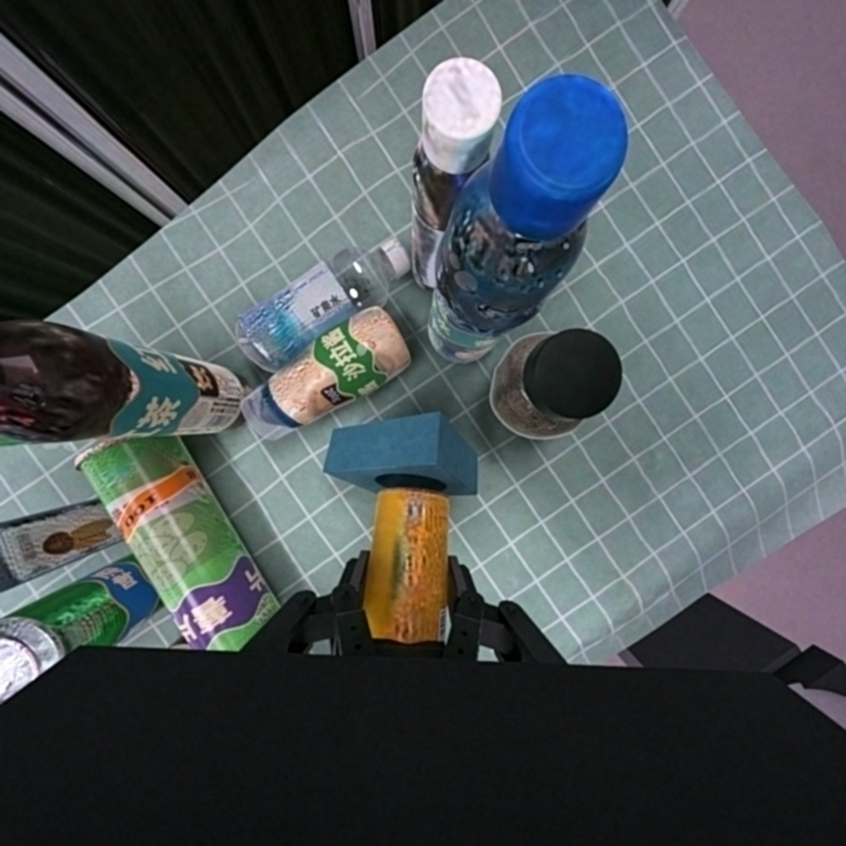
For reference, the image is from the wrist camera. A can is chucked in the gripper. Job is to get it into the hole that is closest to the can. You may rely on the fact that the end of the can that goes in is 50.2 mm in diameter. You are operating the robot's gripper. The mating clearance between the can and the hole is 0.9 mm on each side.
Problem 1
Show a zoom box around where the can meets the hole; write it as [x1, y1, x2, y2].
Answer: [290, 470, 530, 710]
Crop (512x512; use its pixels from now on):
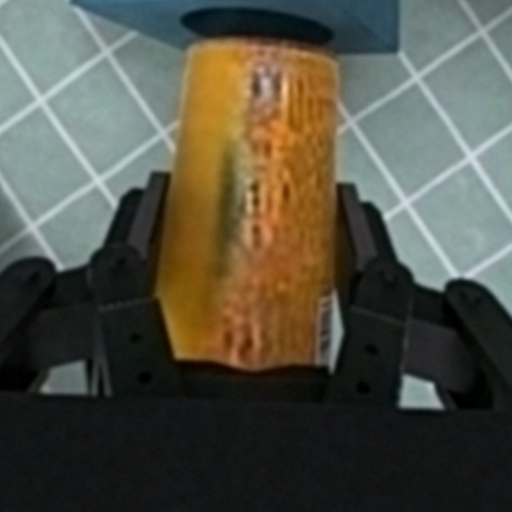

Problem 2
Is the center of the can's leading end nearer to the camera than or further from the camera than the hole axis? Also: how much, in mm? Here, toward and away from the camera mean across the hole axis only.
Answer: Hard to tell from this view: somewhere between 4.0 mm nearer and 7.0 mm further. I'd look again from closer, or from another side.

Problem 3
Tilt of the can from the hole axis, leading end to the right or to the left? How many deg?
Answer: 1° left

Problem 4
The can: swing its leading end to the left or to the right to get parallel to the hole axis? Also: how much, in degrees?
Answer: 1° right

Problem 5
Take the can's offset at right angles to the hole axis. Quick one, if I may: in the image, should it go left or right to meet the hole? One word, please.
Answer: left
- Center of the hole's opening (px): (257, 30)
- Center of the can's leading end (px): (264, 54)
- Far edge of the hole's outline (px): (255, 47)
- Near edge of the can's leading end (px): (266, 37)
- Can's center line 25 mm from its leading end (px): (257, 135)
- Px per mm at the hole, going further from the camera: 0.7
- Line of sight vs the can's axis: 79°
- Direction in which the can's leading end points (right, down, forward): [0.07, -0.90, 0.43]

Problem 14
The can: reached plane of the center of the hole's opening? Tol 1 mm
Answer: No
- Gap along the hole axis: 7.9 mm
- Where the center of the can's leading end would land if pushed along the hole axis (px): (266, 30)
